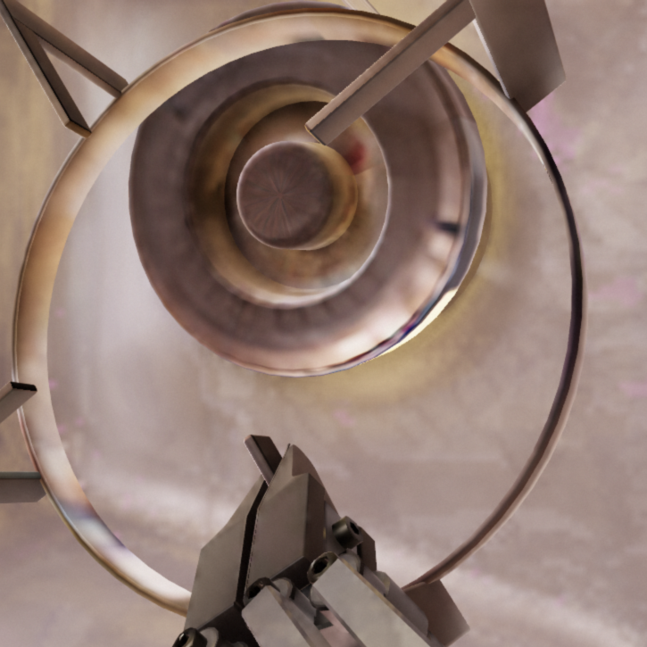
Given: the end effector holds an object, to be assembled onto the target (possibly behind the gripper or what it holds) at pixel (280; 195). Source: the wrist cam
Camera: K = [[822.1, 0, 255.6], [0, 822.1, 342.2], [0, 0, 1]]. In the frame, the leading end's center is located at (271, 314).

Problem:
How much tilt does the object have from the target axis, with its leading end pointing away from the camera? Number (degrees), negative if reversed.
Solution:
-1
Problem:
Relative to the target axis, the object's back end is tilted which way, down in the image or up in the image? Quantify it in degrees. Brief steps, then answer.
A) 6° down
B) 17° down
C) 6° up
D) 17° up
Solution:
Leading end at (271, 314)
50 mm back along its center line: (187, 281)
If it were straight, that would be at (193, 336)
The difference has a component of 55.3 px up in the image
At about 3.87 px/mm, that's 55.3 / 3.87 = 14.3 mm
Its back end leans asin(14.3 / 50) = 17° that way, so its leading end points down in the image
So: D
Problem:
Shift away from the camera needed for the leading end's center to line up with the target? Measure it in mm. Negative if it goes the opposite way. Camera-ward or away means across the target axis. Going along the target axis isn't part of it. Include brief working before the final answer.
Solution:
Leading end at (271, 314), target at (280, 195)
Gap along the axis ≈ 61.8 mm
Pushed straight on, it lands at (336, 296)
Its miss has a component of 46.3 px closer to the camera
Scale that way ≈ 2.45 px/mm
Offset = 46.3 / 2.45 = 18.9 mm
So: 18.9
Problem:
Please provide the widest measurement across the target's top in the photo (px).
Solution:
296
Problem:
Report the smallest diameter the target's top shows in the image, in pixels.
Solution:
268
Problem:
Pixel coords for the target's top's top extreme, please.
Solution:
(265, 45)
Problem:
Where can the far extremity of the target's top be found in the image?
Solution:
(156, 211)
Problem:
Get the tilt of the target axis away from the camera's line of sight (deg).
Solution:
23
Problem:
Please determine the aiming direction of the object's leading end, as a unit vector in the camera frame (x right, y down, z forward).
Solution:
[0.45, 0.14, 0.88]
